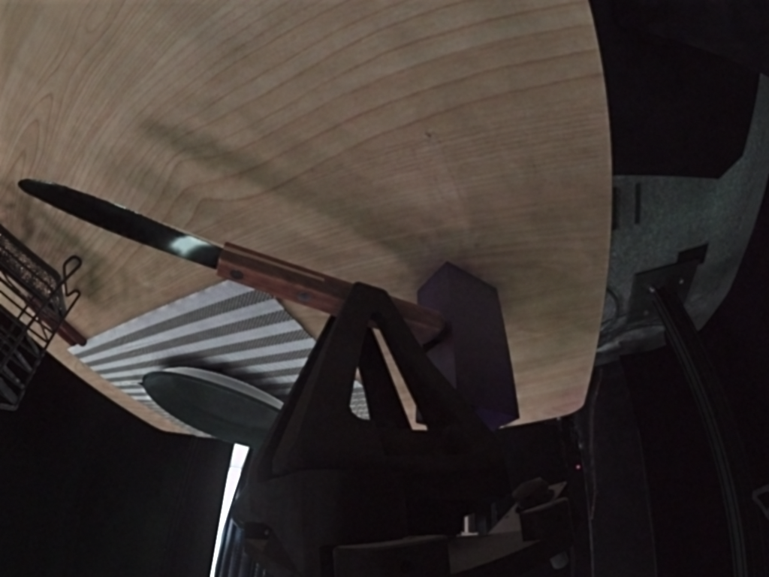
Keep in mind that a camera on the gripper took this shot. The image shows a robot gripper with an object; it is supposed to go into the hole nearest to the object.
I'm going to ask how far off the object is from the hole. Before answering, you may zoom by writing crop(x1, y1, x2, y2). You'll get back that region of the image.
crop(400, 250, 500, 350)
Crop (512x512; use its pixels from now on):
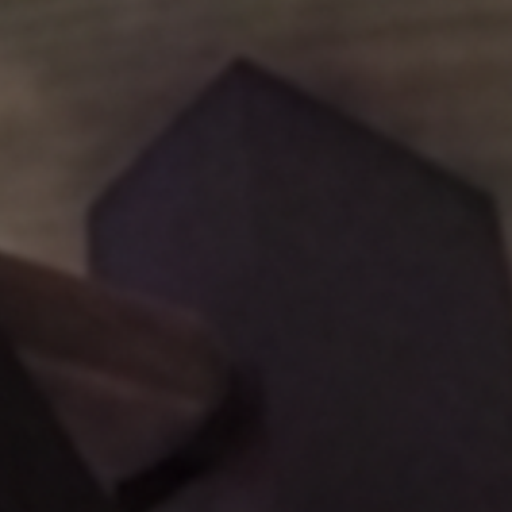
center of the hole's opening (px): (168, 447)
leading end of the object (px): (187, 406)
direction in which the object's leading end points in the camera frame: [0.87, 0.31, 0.39]
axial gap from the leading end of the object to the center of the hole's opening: 2 mm
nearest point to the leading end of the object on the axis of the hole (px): (153, 441)
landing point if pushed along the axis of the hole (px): (203, 413)
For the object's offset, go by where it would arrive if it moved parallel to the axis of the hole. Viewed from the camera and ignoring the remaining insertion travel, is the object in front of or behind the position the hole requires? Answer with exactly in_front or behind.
in_front
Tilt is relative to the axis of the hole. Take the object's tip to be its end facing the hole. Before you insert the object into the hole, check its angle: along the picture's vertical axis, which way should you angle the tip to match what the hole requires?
Down
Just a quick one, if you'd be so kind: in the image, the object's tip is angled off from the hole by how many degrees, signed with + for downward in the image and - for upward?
-5°
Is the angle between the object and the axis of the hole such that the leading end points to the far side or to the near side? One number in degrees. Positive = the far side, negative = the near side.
4
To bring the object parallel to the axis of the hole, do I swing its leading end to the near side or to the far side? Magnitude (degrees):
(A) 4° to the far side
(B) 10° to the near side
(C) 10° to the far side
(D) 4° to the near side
D
